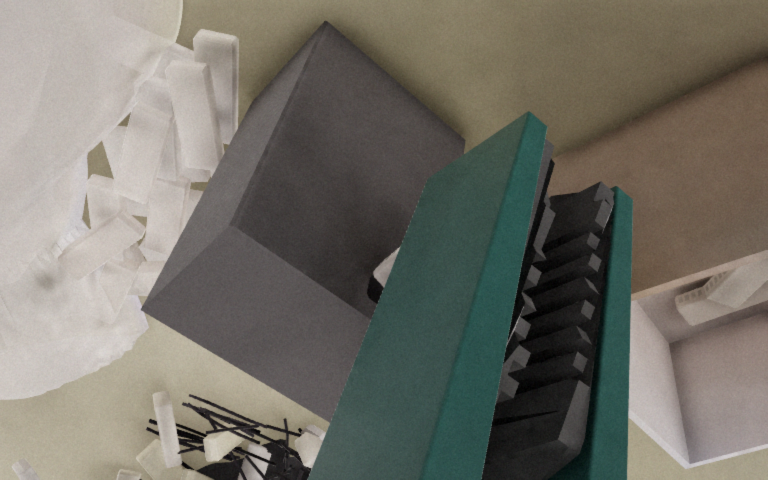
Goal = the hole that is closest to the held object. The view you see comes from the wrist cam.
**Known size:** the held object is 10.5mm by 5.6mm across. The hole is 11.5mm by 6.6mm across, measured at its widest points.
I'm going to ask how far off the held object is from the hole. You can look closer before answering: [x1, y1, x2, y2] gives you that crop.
[340, 230, 470, 360]
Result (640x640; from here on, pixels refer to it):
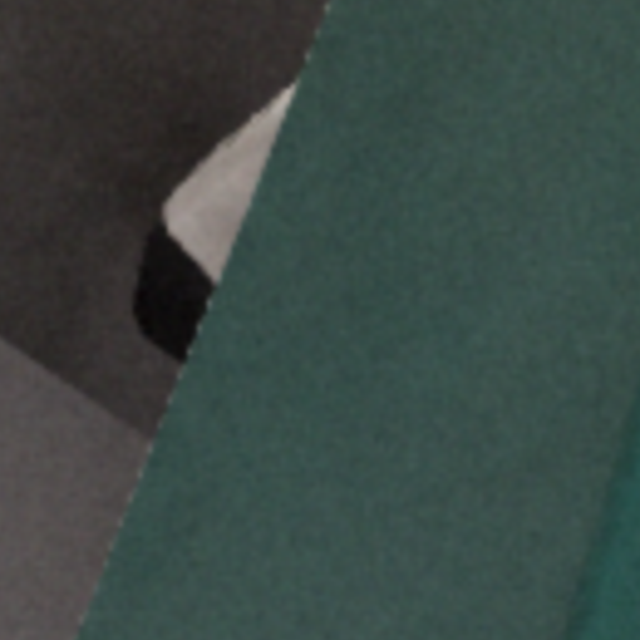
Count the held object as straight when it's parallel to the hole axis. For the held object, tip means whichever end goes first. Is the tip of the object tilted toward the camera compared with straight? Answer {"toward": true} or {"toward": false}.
{"toward": true}
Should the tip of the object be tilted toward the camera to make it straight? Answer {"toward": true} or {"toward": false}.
{"toward": false}
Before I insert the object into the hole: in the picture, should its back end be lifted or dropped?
Dropped
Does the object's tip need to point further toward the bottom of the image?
No
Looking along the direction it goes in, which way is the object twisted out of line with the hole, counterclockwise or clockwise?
It's twisted 20° clockwise out of line.
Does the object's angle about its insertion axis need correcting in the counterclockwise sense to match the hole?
Yes.
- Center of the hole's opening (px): (249, 340)
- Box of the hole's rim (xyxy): [126, 204, 364, 476]
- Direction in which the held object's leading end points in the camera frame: [-0.65, 0.55, 0.52]
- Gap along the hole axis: 0.0015 m
